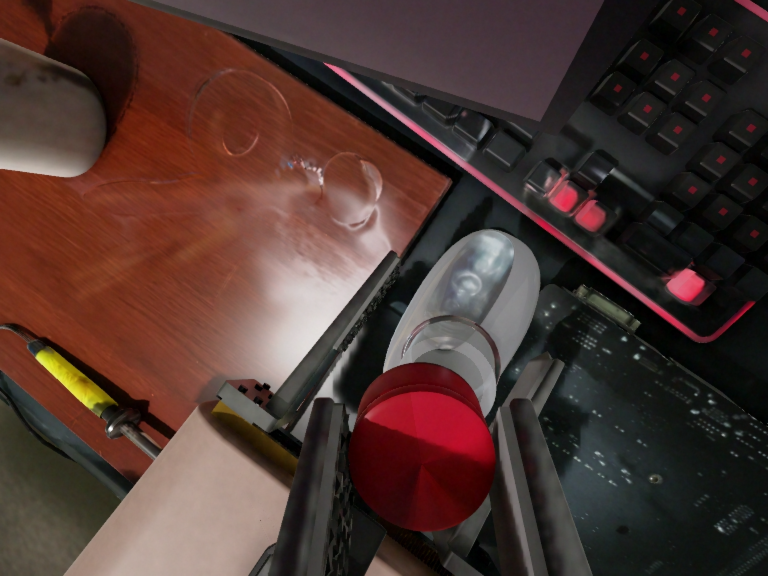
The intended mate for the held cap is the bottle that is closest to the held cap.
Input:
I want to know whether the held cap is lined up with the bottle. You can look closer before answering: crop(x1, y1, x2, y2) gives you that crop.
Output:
crop(310, 270, 560, 520)
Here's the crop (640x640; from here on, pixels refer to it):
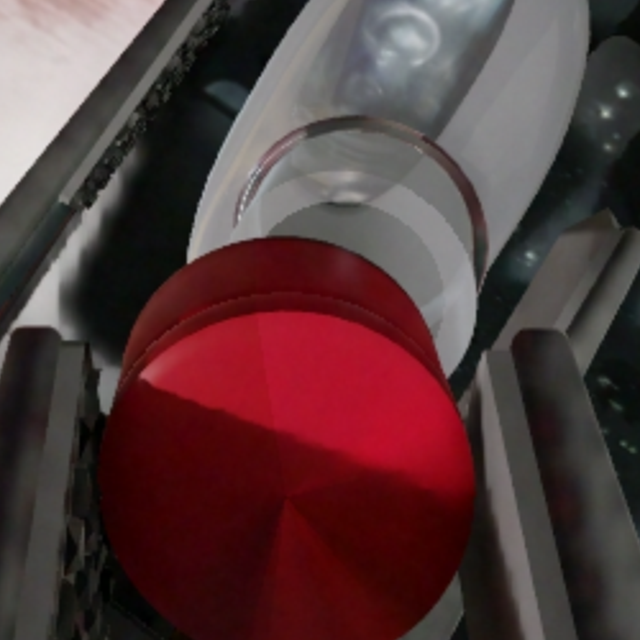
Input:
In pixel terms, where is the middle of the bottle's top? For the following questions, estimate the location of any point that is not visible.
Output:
(344, 295)
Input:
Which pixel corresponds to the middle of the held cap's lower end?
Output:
(281, 392)
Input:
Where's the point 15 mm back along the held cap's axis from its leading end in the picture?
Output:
(285, 477)
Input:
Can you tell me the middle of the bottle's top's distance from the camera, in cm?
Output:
10.4 cm
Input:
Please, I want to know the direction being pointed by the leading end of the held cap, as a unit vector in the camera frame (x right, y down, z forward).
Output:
[0.07, -0.12, 0.99]
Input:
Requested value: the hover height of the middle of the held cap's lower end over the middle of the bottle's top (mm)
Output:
5.9 mm
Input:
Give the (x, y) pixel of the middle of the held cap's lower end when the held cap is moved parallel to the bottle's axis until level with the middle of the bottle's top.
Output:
(290, 365)
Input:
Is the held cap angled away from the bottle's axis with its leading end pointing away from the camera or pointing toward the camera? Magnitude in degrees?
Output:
Away, 3 degrees
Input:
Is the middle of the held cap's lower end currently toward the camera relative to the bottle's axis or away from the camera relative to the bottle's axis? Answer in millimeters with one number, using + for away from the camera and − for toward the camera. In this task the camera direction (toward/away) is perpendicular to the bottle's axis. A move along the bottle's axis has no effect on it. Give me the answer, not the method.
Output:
8.8
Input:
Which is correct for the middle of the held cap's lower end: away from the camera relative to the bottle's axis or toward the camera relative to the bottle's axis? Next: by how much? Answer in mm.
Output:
Away, 8.8 mm
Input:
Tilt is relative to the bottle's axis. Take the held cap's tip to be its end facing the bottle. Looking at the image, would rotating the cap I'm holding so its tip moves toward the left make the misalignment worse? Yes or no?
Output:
Yes
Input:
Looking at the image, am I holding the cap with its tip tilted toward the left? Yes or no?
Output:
Yes
